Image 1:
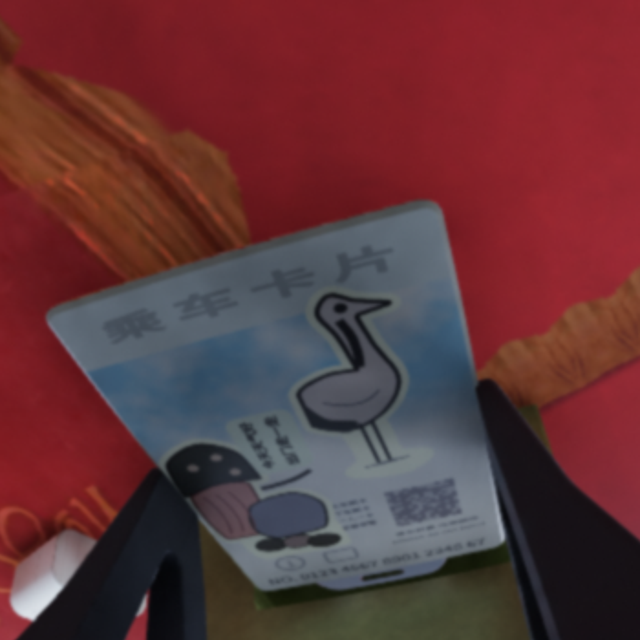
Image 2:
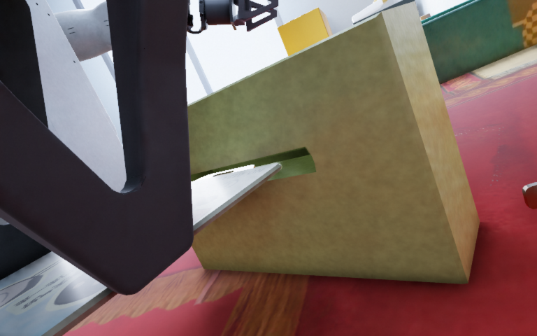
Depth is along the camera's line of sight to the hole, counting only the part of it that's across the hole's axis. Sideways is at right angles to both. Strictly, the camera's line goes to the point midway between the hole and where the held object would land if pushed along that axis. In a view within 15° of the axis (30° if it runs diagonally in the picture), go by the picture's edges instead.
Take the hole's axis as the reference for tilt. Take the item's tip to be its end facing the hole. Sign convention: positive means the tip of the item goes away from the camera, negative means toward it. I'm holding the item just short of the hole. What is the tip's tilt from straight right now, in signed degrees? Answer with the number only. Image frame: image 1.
2

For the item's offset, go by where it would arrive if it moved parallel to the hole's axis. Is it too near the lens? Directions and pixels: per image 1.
Yes

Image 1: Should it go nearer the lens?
No
